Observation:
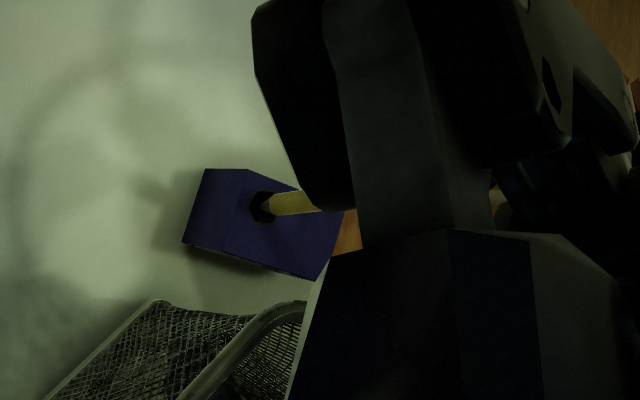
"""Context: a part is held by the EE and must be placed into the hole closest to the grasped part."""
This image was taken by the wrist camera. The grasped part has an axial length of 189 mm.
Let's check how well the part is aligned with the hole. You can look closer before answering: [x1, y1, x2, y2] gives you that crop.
[230, 170, 330, 270]
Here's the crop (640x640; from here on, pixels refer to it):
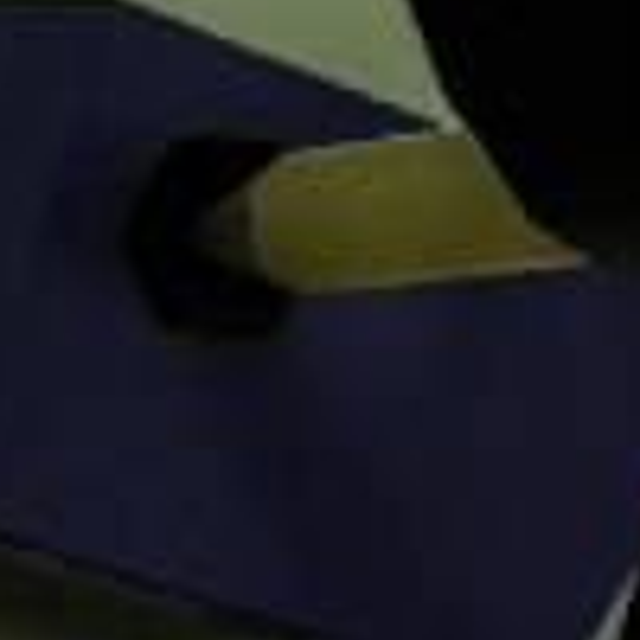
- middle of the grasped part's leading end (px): [185, 238]

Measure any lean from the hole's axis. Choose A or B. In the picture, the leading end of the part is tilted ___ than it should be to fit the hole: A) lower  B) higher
A
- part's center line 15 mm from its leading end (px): [348, 217]
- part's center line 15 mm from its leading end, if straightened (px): [317, 252]
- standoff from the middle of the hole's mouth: 1 mm

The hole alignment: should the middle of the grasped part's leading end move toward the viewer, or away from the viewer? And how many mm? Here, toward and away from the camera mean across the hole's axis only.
3 mm away
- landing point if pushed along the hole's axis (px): [178, 238]
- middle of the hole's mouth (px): [223, 240]

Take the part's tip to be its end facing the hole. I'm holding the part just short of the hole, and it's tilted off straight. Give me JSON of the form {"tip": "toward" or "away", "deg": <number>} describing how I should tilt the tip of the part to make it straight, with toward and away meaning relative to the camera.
{"tip": "away", "deg": 7}
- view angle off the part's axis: 36°
